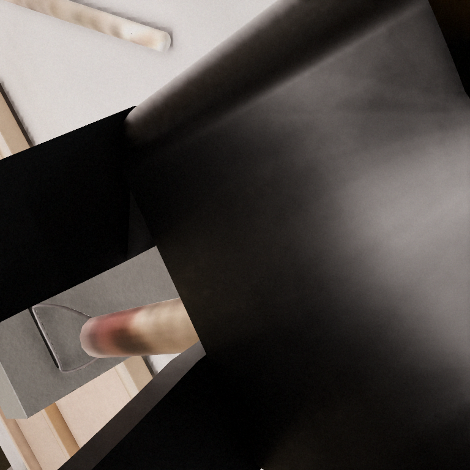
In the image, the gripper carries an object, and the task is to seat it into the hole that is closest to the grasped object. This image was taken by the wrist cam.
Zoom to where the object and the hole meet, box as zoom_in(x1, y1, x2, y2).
zoom_in(0, 210, 260, 470)
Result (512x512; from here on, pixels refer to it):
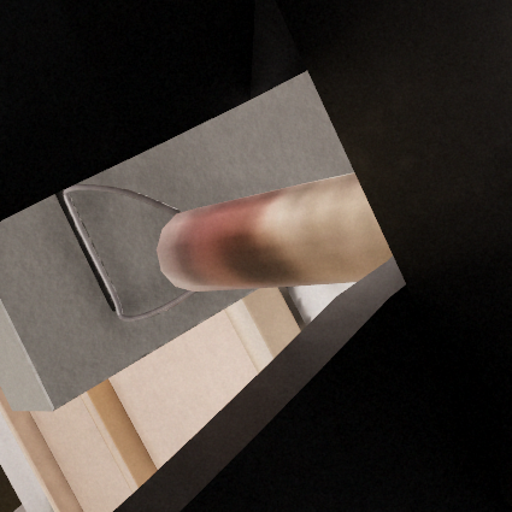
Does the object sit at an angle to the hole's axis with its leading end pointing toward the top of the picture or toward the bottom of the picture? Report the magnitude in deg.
6° up
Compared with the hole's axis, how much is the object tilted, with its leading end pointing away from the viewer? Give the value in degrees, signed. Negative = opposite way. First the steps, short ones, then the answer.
Leading end at (92, 256)
50 mm back along its center line: (186, 241)
If it were straight, that would be at (156, 227)
The difference has a component of 22.1 px away from the viewer
At about 4.79 px/mm, that's 22.1 / 4.79 = 4.6 mm
Its rear end leans asin(4.6 / 50) = 5° that way, so its leading end points toward the viewer
=> -5
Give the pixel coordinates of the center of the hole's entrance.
(85, 242)
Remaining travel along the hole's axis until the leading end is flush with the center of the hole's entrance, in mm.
2.7 mm
